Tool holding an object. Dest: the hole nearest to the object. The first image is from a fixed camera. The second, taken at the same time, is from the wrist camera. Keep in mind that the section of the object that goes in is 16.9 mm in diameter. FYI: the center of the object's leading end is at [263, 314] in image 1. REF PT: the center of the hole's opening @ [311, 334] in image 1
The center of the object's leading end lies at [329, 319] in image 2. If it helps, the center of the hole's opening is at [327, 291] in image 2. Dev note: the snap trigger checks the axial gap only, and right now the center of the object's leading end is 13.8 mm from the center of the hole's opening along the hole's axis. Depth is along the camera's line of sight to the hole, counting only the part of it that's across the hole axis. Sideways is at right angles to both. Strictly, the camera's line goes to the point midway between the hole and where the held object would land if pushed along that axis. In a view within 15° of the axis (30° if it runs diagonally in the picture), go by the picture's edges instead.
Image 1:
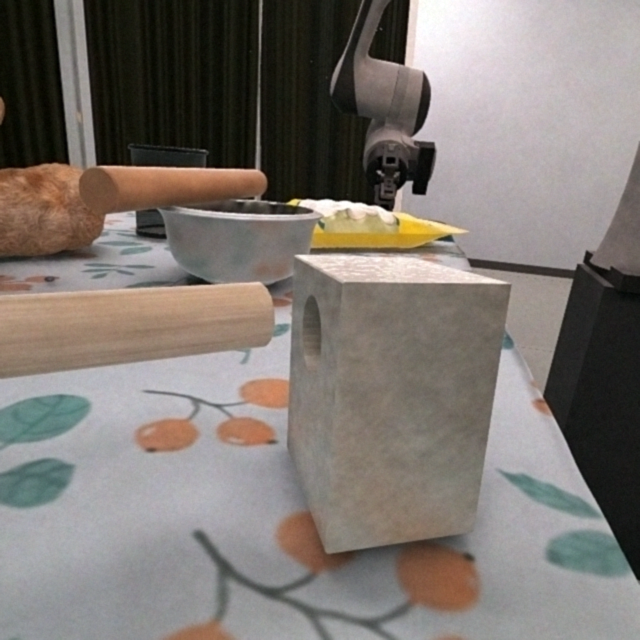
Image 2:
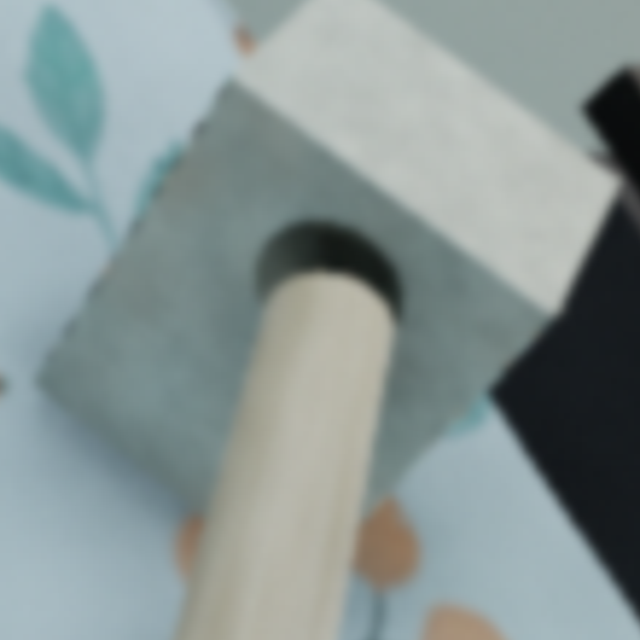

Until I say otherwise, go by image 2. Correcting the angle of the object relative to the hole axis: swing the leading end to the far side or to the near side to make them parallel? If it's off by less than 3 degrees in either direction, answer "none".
none
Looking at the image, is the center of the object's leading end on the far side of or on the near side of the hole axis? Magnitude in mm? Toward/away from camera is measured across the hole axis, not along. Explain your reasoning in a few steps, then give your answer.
Image 2: leading end at [329, 319], hole at [327, 291]
Image 1: leading end at [263, 314], hole at [311, 334]
Let g be the gap along the axis, d the offset away from image 2's camera, and s the offset to the right in image 2
s ≈ 2.4 mm
In image 2 it looks 3.0 mm out along the axis: 0.59 g + 0.81 d - 0.01 s = 3.0
In image 1 it looks 12.5 mm out along the axis: 0.97 g + 0.06 d - 0.23 s = 12.5
Solving: g = 13.8 mm, d = -6.4 mm
=> 6.4 mm to the near side
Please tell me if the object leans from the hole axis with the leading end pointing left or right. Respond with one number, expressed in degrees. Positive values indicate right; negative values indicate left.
-14
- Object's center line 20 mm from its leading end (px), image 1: [186, 321]
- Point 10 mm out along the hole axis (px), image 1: [275, 335]
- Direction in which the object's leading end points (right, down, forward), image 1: [0.87, -0.09, 0.48]
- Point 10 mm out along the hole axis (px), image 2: [302, 326]
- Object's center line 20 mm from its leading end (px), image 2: [305, 424]
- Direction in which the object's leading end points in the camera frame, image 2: [0.22, -0.59, 0.78]
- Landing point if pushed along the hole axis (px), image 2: [363, 270]
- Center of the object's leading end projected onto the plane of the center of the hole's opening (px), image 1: [314, 314]
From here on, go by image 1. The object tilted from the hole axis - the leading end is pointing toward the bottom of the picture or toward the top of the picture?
Up
